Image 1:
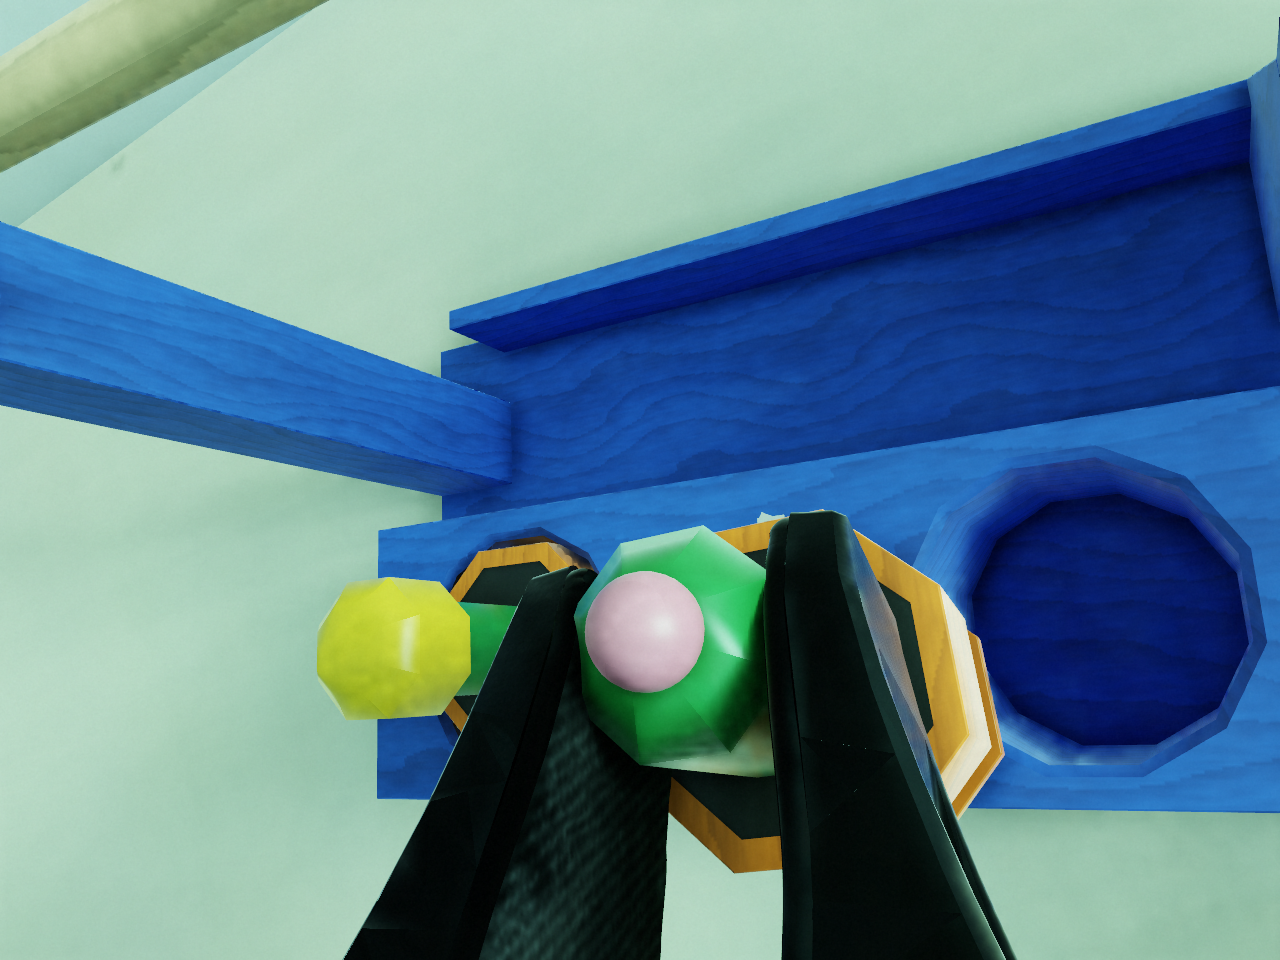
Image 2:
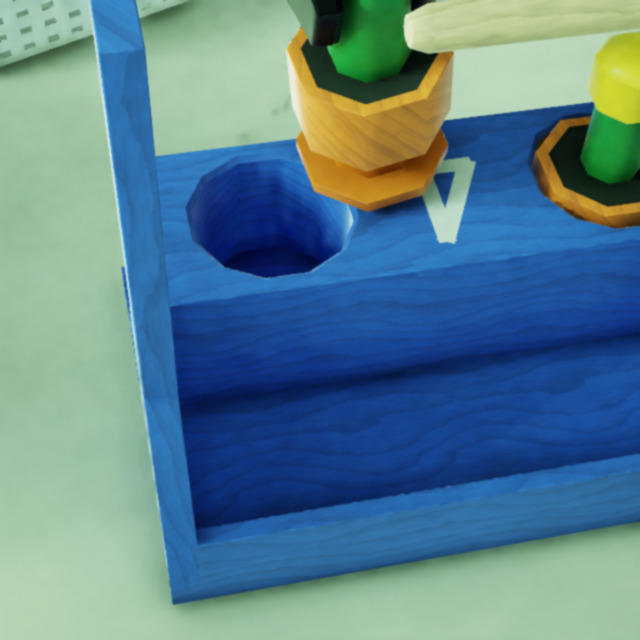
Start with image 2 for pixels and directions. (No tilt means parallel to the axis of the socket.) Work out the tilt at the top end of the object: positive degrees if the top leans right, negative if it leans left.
-4°

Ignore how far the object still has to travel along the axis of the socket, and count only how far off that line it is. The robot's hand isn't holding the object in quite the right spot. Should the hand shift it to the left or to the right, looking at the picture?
It should shift it to the left.

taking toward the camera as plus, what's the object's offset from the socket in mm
-21 mm

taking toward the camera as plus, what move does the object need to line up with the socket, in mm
+21 mm

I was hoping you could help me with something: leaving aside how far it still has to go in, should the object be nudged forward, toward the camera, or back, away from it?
forward

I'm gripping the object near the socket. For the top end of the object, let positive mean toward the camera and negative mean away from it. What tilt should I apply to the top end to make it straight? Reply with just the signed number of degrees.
-9

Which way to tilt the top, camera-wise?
Away from the camera.
